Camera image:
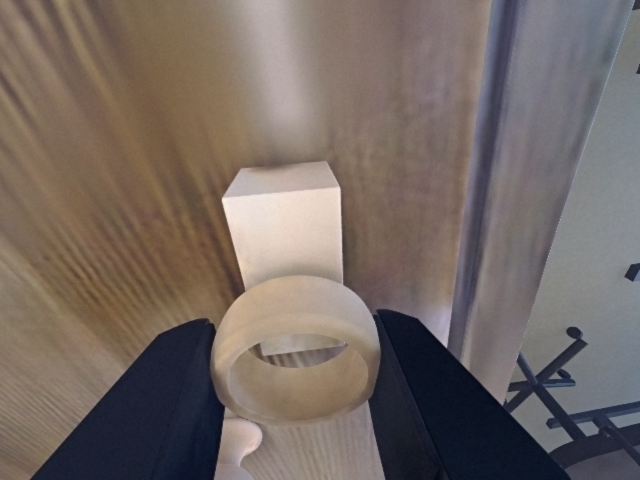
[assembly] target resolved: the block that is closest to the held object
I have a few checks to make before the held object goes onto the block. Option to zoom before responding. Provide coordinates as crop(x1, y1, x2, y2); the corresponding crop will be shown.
crop(120, 110, 490, 480)
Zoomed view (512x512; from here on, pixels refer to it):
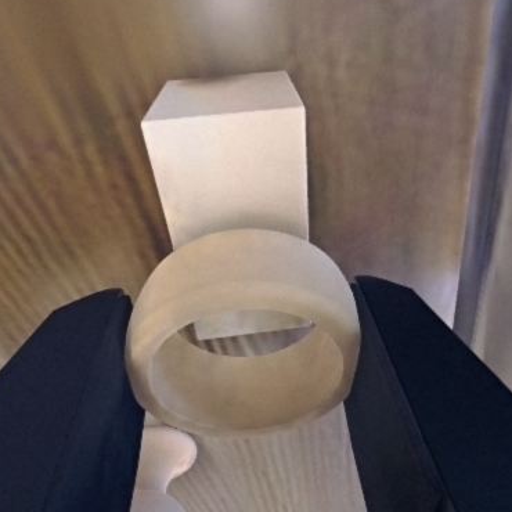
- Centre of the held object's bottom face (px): x=247, y=305
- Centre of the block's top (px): x=242, y=244
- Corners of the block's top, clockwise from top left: x=139, y=121, x=308, y=106, x=311, y=327, x=195, y=341
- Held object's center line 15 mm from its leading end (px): x=248, y=375
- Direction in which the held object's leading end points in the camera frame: [-0.08, -0.49, 0.87]
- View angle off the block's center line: 39°
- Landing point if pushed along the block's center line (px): x=246, y=272
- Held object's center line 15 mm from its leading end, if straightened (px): x=249, y=375
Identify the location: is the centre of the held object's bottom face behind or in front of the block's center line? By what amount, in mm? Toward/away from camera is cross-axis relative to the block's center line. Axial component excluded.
Behind, 8 mm
